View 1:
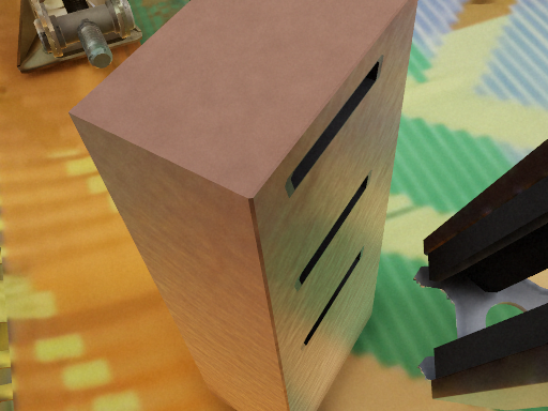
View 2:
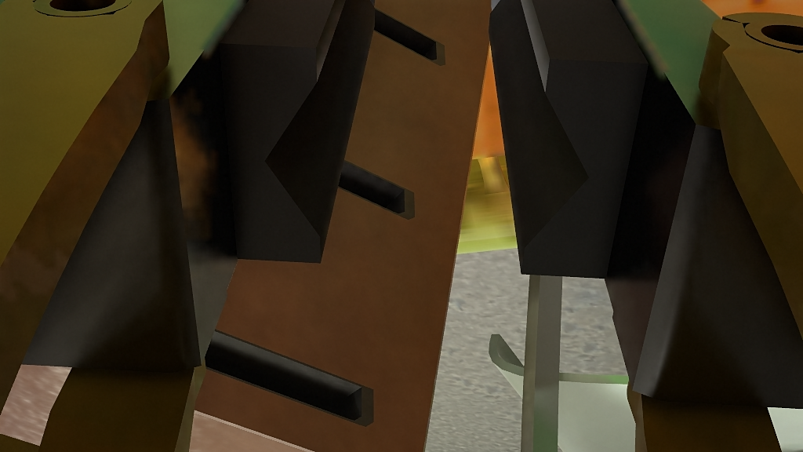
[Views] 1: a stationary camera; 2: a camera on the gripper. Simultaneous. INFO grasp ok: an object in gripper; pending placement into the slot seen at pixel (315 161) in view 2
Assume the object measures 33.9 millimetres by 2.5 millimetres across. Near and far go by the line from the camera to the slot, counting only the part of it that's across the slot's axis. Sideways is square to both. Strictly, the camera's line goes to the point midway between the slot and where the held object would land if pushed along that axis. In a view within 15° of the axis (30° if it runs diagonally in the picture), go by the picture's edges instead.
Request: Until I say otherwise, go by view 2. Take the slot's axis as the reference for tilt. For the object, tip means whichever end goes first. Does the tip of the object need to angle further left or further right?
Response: Further left

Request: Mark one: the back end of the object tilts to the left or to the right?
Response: left

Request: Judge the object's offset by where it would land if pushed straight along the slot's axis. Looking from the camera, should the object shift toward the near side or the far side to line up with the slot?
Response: Near side

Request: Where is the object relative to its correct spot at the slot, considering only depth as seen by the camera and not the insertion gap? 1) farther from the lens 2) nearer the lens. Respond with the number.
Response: 1

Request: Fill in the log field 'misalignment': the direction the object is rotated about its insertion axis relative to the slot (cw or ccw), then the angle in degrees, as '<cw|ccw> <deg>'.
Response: ccw 5
